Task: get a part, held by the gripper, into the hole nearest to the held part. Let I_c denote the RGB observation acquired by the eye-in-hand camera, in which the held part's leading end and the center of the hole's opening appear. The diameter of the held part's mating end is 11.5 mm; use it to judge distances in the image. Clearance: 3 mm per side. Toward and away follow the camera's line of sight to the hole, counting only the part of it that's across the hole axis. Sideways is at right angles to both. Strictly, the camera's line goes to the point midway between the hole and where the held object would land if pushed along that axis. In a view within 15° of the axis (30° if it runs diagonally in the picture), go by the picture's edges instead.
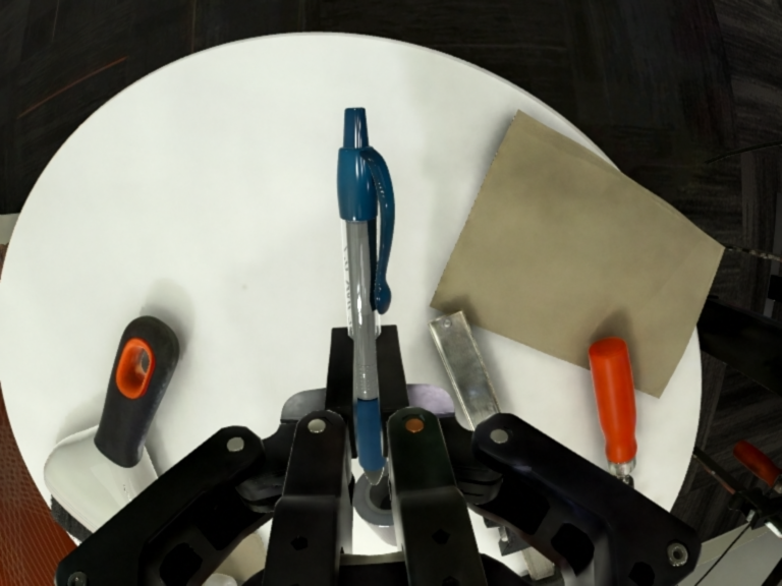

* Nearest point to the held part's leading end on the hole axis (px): (383, 485)
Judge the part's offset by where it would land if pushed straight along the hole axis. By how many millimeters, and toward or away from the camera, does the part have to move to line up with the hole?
4 mm toward the camera.
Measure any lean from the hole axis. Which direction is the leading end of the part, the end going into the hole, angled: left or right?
left
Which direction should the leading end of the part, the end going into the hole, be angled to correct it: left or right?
right
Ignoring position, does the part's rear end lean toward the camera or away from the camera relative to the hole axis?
Away
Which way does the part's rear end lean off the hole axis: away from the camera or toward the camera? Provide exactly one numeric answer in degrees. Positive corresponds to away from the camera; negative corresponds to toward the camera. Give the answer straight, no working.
1.8
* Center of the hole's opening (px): (388, 492)
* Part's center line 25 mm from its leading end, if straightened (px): (356, 454)
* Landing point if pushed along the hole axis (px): (379, 489)
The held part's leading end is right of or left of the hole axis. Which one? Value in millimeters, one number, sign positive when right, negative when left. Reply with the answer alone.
-3
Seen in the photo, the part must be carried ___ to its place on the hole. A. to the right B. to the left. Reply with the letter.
A
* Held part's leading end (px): (374, 481)
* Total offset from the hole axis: 5 mm
